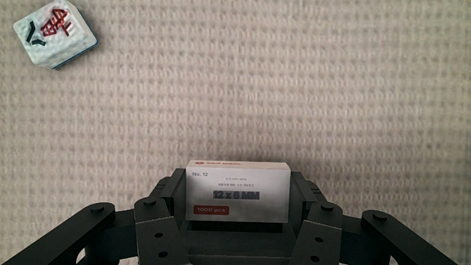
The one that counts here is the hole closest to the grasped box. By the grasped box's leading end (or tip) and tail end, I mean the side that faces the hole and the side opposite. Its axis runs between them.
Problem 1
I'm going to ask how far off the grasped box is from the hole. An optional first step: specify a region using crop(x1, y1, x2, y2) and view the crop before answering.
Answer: crop(150, 75, 340, 265)
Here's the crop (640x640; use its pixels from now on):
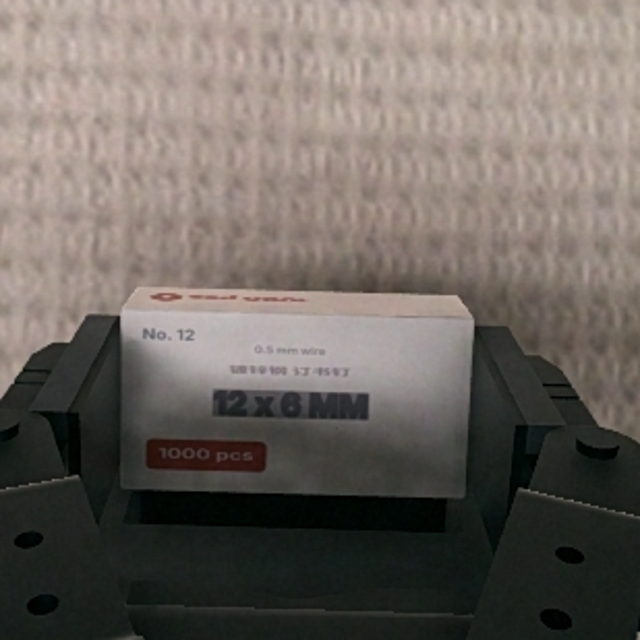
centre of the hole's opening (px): (293, 499)
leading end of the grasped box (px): (292, 474)
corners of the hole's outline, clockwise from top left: (138, 468), (448, 476), (463, 533), (122, 523)
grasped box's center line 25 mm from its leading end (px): (296, 330)
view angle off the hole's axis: 55°
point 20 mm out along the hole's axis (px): (296, 396)
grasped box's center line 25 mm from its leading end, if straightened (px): (296, 338)
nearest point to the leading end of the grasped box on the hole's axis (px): (294, 463)
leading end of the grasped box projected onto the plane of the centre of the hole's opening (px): (291, 511)
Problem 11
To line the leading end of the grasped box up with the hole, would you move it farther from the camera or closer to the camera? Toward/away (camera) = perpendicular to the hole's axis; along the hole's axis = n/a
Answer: farther
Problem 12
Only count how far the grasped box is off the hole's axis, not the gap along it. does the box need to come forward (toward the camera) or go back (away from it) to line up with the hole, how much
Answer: back, 3.5 mm
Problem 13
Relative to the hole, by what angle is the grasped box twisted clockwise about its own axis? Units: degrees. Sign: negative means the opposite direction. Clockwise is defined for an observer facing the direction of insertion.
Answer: 0
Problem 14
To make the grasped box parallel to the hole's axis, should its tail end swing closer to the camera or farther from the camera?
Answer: closer
